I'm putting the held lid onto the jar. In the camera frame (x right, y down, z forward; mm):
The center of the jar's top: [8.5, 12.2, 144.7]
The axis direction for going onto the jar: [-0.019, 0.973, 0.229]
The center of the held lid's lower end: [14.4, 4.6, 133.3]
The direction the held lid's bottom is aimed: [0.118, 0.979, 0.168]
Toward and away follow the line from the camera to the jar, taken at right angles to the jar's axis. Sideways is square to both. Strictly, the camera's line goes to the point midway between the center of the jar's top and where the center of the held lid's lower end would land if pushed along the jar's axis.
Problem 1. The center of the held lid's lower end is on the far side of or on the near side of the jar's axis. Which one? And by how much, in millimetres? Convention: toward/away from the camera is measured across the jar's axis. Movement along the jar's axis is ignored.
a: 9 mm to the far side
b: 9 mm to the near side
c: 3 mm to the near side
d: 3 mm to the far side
b
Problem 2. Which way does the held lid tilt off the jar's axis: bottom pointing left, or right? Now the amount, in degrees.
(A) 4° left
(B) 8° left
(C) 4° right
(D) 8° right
D
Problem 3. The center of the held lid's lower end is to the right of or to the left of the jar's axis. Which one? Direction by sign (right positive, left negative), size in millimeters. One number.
6
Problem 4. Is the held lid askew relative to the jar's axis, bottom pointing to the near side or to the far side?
Near side
